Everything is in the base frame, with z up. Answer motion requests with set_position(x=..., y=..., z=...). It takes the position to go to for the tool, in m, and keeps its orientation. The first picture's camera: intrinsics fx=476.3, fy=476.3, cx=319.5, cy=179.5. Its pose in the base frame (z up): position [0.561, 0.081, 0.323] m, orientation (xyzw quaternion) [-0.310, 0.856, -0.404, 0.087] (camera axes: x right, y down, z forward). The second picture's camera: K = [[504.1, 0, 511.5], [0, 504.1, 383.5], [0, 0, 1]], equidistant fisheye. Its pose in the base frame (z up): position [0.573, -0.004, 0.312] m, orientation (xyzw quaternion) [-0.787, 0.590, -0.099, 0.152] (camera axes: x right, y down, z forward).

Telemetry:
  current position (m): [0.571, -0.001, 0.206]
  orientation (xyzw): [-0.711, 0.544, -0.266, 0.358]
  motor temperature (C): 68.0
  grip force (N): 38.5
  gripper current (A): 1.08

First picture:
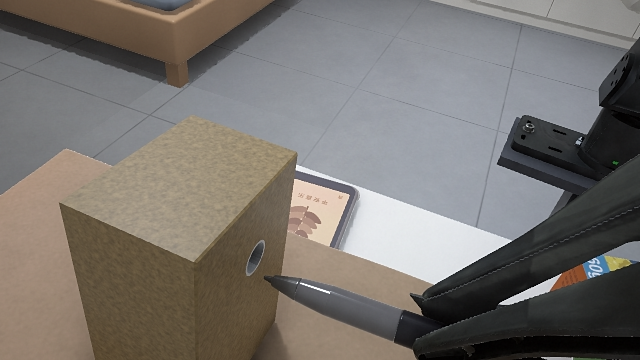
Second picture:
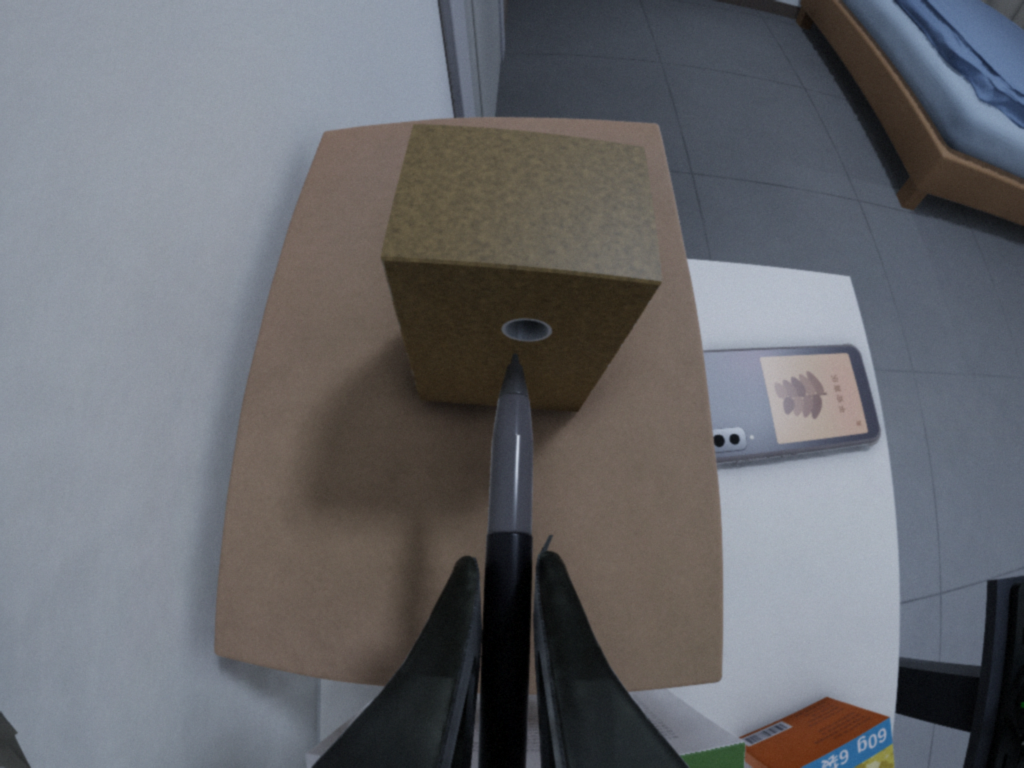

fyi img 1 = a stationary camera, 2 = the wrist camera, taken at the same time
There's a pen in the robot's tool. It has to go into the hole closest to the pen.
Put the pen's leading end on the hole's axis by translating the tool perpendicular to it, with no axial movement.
set_position(x=0.572, y=-0.003, z=0.210)

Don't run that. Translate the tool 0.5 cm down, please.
set_position(x=0.571, y=-0.001, z=0.201)
